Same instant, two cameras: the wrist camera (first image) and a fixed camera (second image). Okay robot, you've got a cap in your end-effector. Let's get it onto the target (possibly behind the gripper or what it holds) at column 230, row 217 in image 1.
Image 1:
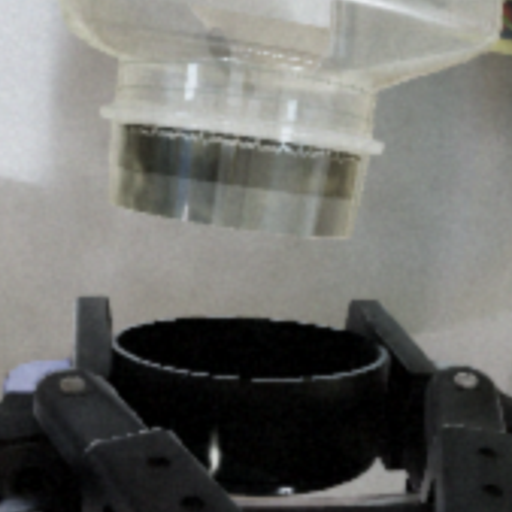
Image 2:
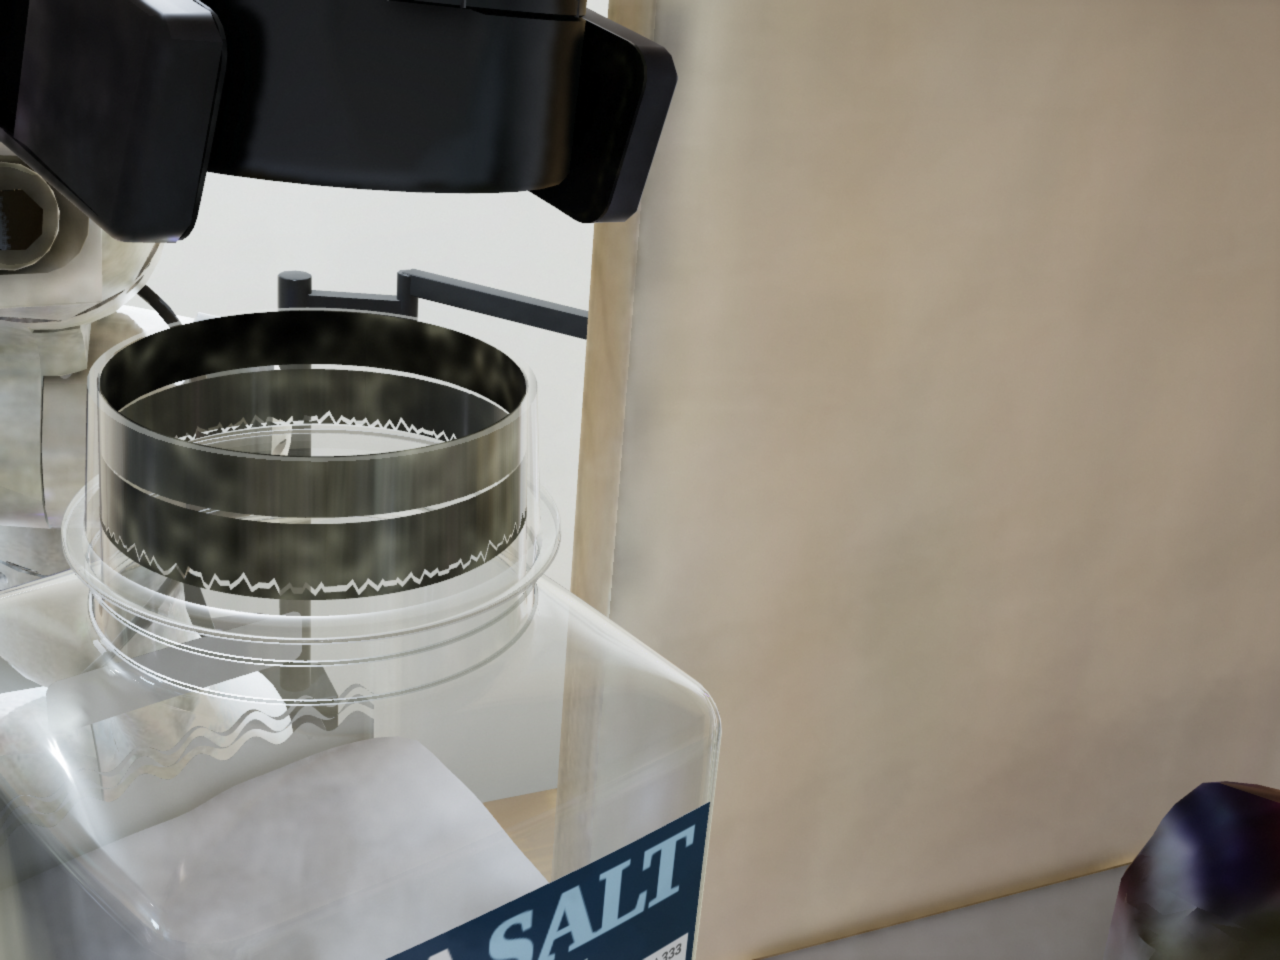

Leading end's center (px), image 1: [249, 343]
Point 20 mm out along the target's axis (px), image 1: [215, 316]
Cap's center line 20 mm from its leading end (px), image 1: [241, 441]
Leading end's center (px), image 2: [322, 150]
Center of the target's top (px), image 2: [318, 374]
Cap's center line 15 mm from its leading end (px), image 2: [330, 9]
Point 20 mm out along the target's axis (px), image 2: [317, 196]
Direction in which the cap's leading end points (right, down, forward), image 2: [-0.12, 0.95, 0.30]
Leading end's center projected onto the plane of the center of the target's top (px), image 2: [322, 345]
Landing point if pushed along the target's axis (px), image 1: [267, 225]
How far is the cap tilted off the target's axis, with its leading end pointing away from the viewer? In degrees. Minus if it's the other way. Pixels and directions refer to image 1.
1
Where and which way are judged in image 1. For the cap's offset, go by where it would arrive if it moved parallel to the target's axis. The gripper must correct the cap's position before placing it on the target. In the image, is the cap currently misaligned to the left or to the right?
To the right
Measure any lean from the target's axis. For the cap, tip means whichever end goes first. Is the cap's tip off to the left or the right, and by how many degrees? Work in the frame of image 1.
The left, 6°
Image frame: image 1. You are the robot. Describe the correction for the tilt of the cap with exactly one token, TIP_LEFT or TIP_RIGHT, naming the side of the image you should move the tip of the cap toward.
TIP_RIGHT
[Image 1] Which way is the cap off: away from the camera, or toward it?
toward
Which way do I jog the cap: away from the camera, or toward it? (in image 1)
away
